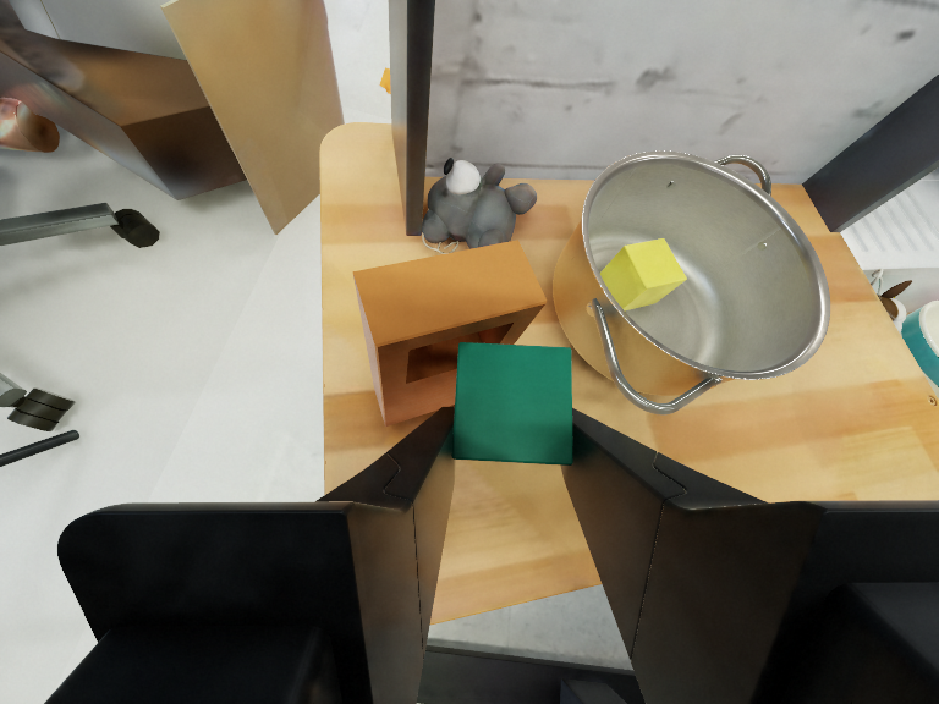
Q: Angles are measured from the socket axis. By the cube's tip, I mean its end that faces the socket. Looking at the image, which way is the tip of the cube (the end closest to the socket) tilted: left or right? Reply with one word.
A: right
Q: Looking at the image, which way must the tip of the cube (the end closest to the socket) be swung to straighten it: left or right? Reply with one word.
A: left
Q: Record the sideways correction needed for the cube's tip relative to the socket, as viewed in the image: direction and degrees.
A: Left, 23°
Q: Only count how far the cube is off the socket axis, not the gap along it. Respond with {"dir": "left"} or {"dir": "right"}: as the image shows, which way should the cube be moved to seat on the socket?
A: {"dir": "left"}
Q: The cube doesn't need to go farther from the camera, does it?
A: Yes, it does.
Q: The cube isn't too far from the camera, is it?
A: No, it isn't.
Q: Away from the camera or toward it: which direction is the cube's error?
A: Toward the camera.
